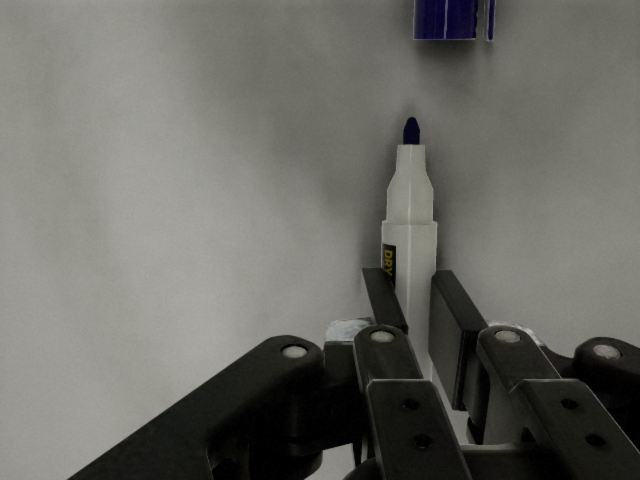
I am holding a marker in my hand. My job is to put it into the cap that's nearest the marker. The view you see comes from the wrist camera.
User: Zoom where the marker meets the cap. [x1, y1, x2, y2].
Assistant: [310, 10, 530, 230]
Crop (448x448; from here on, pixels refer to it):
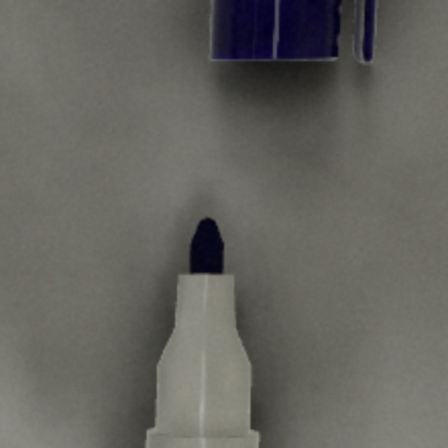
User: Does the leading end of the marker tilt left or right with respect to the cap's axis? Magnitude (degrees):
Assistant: 1° left
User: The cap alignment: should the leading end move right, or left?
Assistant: right
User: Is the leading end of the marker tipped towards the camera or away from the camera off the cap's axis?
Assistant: away
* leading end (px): x=207, y=216
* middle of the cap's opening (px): x=273, y=60
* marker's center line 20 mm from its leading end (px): x=204, y=368
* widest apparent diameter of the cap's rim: 108 px
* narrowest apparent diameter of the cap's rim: 1 px
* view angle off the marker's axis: 87°
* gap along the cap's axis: 19 mm
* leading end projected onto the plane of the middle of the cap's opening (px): x=213, y=61
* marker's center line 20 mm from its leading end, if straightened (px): x=202, y=364
